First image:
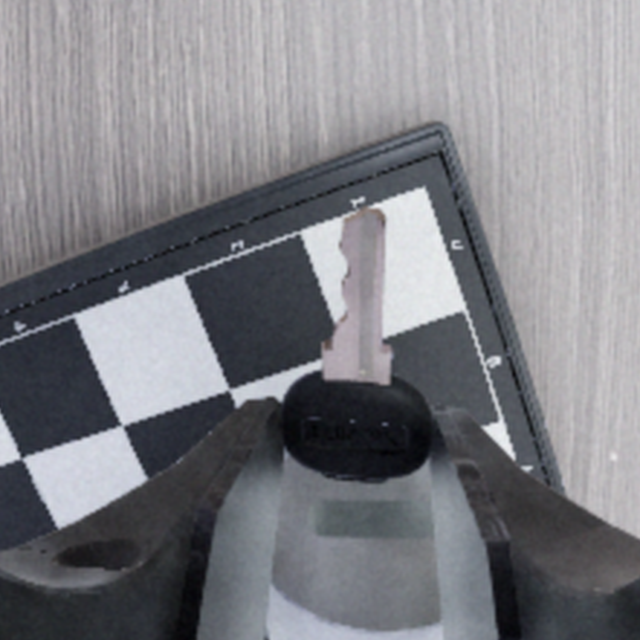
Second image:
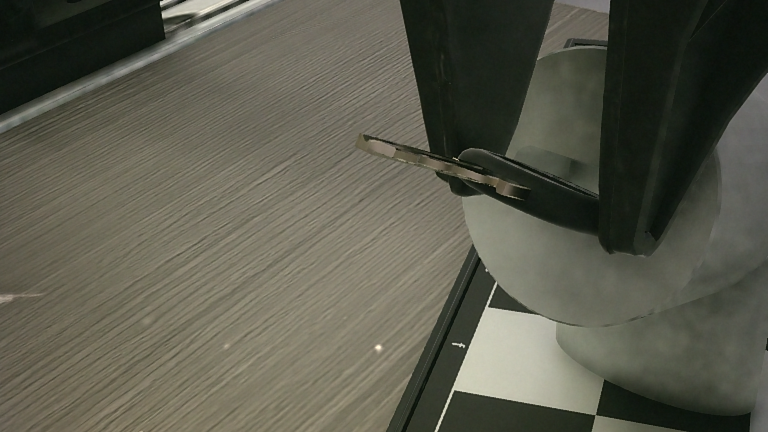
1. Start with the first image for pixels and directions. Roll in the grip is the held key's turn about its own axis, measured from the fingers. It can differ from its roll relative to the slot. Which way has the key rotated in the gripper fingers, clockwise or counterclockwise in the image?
Clockwise

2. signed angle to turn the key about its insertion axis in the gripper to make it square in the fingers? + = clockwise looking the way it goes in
-5°

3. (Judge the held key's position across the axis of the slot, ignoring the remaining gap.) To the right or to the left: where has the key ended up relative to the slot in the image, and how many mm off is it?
To the left, 6 mm

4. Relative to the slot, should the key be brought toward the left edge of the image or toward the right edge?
It should be brought toward the right edge.

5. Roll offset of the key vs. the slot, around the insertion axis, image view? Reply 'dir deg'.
cw 5

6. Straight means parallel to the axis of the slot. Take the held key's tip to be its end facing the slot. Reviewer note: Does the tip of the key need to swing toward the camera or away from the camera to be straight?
The tip needs to swing 9° toward the camera.

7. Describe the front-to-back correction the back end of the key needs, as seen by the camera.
Leaning away from the camera
